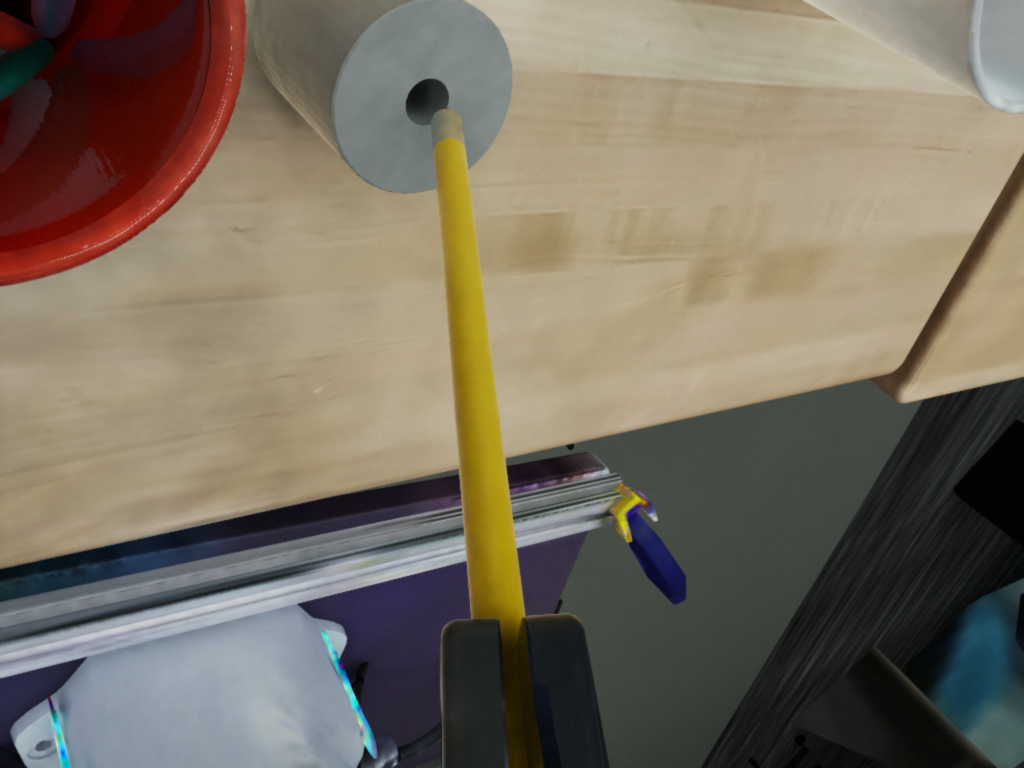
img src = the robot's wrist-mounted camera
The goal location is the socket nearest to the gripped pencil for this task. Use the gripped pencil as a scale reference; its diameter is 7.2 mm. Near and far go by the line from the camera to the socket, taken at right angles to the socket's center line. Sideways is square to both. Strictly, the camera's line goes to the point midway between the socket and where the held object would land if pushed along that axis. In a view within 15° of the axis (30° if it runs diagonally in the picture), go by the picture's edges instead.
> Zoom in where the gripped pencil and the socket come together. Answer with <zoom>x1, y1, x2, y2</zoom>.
<zoom>370, 0, 610, 240</zoom>
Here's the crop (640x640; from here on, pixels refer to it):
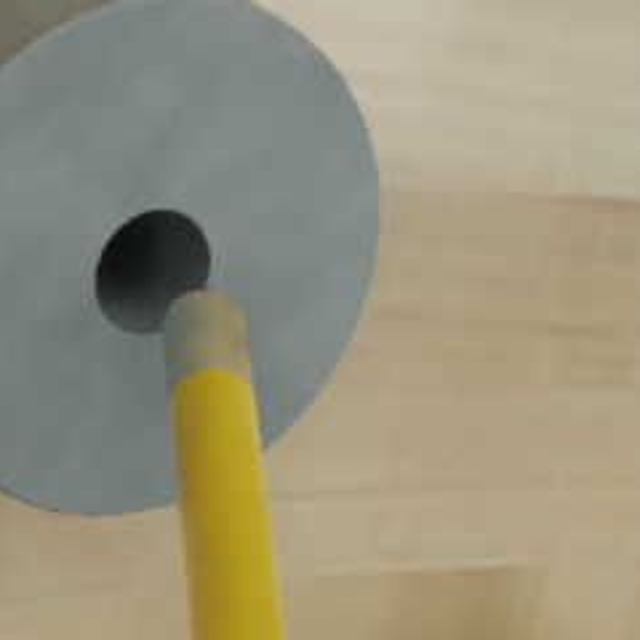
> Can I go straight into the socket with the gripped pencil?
Not yet. Swing the gripped pencil's back end 20 degrees toward the top of the picture and 16 degrees further from the camera, pivoting on its leading end. Move the gripped pencil 3 mm further from the camera. Then guide it straight in.
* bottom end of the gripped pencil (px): (202, 316)
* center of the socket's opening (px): (153, 273)
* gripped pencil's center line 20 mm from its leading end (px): (215, 439)
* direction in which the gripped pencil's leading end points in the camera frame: [-0.10, -0.70, 0.70]
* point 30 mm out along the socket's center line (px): (318, 414)
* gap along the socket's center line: 13 mm
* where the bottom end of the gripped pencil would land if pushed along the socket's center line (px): (133, 257)
